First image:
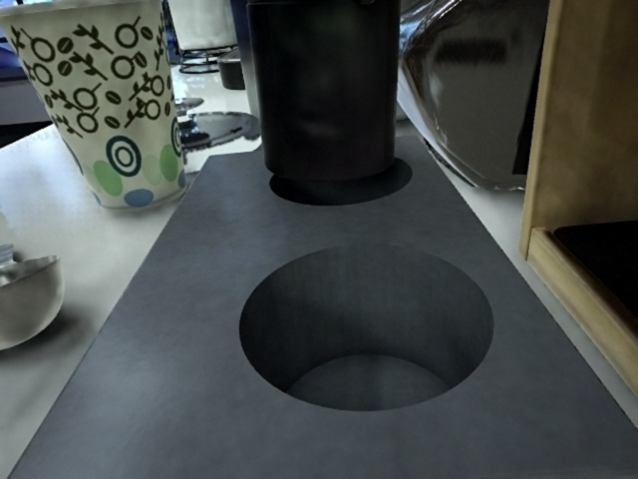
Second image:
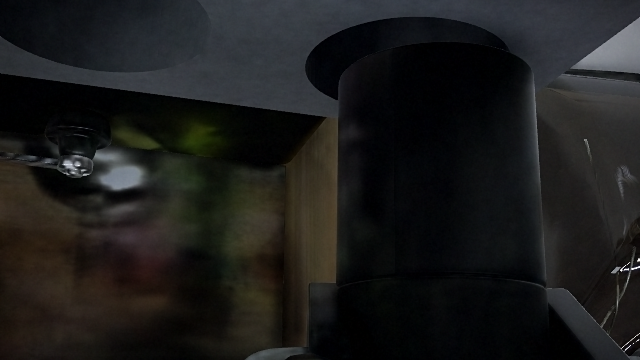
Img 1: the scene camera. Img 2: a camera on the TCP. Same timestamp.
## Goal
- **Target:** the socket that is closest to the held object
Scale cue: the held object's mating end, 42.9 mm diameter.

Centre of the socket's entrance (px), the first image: [340, 174]
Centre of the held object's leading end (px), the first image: [328, 158]
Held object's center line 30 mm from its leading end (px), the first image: [325, 61]
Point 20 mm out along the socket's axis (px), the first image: [335, 112]
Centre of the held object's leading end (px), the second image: [434, 82]
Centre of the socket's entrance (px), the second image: [406, 69]
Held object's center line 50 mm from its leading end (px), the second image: [439, 307]
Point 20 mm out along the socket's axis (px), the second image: [409, 152]
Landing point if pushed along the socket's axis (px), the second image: [433, 66]
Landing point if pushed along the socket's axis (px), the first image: [329, 169]

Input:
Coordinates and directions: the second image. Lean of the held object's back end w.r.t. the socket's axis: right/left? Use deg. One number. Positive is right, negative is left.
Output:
-1

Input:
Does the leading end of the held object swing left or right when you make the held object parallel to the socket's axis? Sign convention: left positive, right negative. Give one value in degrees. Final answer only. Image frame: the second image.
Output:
1

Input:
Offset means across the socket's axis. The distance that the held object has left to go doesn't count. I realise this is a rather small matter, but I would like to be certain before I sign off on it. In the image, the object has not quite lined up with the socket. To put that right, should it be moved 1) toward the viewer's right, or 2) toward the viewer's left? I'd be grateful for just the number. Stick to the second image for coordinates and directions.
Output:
2

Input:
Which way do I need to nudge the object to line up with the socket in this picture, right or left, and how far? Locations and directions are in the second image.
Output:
Left, 6.0 mm

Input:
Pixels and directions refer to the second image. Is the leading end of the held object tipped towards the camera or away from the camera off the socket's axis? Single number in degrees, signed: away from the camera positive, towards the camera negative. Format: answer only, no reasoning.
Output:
-3

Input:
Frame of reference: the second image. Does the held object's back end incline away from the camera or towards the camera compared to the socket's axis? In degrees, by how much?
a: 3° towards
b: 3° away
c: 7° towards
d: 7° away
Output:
b

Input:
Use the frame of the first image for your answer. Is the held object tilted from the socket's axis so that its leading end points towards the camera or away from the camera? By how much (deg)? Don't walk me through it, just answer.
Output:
Towards, 1°

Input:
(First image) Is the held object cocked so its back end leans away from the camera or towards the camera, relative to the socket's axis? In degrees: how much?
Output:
Away, 1°

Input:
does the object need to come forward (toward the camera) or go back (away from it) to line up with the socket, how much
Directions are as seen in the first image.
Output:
forward, 5.2 mm
